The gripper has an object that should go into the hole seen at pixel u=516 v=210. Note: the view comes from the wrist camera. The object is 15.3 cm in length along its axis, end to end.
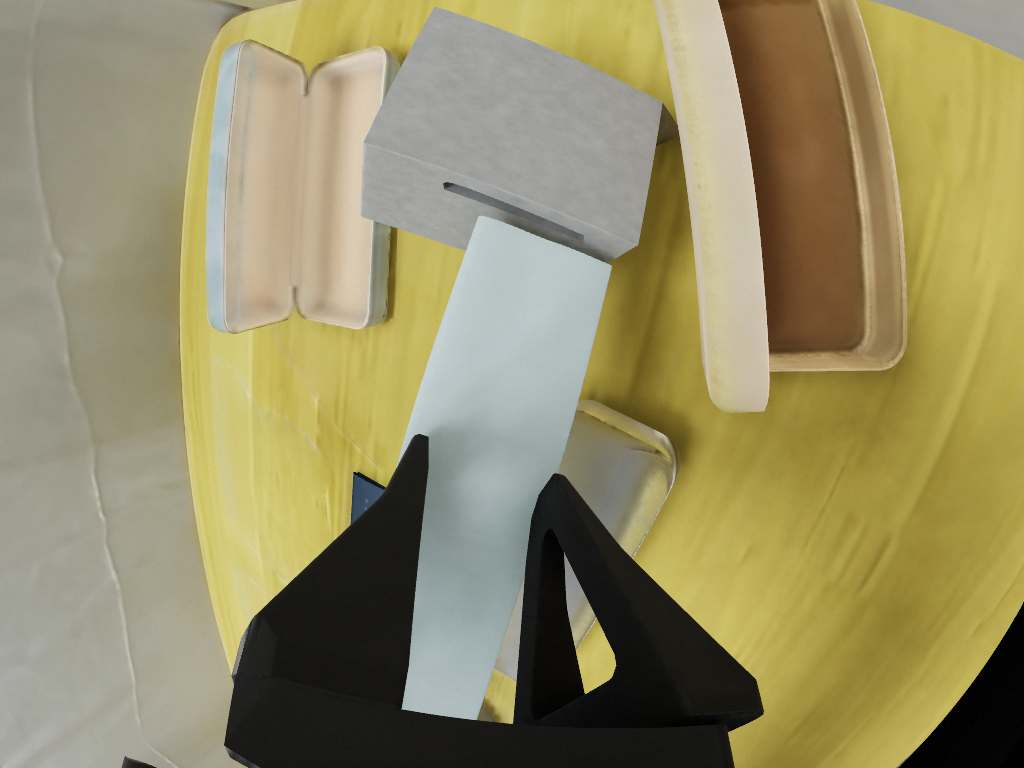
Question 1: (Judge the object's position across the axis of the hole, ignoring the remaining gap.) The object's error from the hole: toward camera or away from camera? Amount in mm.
Away from camera, 2.3 mm.
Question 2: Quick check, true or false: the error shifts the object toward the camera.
False
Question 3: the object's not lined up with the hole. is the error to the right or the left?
to the right
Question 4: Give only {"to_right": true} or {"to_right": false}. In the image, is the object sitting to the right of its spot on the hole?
{"to_right": true}
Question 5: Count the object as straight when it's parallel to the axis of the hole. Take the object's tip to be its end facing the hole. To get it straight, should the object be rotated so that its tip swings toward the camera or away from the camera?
Away from the camera
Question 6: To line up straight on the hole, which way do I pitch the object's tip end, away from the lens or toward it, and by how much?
Away from the lens, 4°
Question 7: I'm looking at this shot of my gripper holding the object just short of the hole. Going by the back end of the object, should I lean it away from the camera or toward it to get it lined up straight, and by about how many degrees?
Toward the camera, 4°
